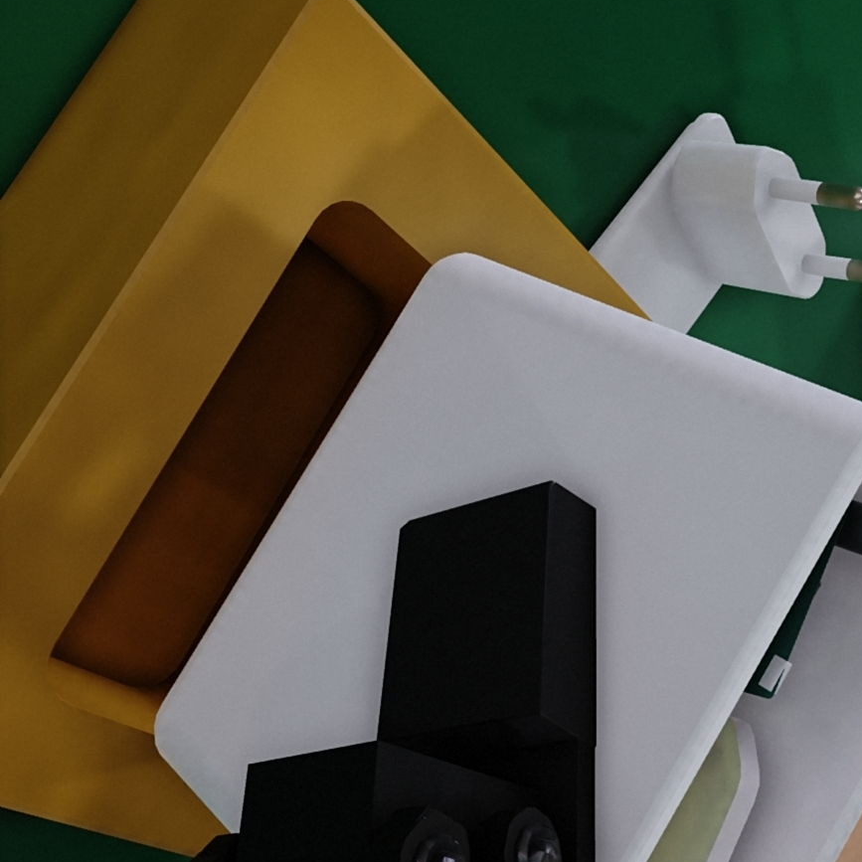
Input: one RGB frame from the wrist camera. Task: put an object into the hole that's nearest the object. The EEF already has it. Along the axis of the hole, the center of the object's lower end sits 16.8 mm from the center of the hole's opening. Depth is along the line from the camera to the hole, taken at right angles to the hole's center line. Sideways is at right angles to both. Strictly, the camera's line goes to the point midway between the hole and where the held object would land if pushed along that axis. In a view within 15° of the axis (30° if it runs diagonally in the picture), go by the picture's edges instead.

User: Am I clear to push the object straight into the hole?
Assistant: No. Swing the object's tail end 6.8 degrees toward the top of the picture, pivoting on its leading end. Roll it 3.7 degrees clockwise, as seen from its tail end. Then push it straight in.

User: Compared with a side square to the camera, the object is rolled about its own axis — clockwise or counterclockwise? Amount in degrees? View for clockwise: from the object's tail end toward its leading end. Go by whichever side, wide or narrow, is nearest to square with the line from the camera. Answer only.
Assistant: 5.3 degrees counterclockwise
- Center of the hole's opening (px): [301, 489]
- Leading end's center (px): [390, 534]
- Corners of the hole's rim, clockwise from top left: [339, 180], [511, 336], [266, 773], [26, 690]
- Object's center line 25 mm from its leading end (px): [537, 632]
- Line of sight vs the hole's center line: 37.1 degrees
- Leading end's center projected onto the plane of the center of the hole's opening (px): [302, 495]
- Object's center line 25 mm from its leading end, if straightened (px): [551, 604]
